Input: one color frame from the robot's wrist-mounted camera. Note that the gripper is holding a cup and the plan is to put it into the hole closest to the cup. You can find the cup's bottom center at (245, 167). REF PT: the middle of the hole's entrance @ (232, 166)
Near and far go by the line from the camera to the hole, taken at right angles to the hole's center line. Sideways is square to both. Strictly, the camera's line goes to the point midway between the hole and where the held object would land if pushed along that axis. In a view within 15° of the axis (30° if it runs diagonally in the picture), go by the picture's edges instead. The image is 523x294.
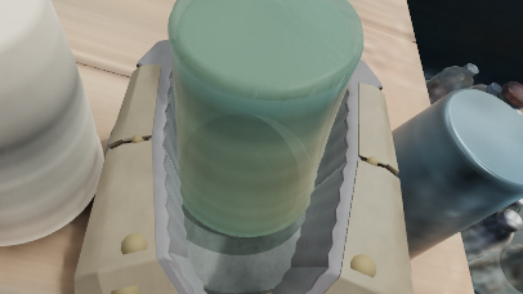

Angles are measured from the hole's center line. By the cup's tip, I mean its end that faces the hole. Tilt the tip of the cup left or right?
Left
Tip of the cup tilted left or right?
Right
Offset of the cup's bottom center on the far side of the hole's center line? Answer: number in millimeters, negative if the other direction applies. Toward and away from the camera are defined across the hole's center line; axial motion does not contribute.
-2.9
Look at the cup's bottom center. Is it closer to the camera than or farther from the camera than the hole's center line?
Closer
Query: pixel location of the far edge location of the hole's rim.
(262, 120)
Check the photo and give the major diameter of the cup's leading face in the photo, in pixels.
145 px
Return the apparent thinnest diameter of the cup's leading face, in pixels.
126 px
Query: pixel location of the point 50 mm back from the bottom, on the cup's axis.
(255, 99)
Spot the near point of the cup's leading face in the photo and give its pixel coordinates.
(209, 228)
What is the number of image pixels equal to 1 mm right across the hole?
2.0
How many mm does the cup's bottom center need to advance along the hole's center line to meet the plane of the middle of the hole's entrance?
9.5 mm
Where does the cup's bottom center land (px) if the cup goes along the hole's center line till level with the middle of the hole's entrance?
(239, 176)
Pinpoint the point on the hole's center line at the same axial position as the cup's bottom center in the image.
(238, 157)
